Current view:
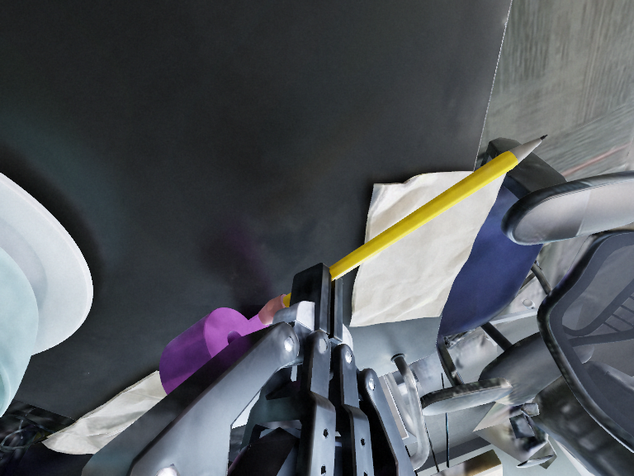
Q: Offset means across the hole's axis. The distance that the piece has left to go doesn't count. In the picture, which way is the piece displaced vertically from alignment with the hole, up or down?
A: Up

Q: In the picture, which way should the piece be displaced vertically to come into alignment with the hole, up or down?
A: Down

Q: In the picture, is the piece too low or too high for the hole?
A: It's too high in the picture.

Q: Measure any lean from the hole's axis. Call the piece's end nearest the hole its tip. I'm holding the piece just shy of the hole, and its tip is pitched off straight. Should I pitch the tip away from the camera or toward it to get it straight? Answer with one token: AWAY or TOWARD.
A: TOWARD
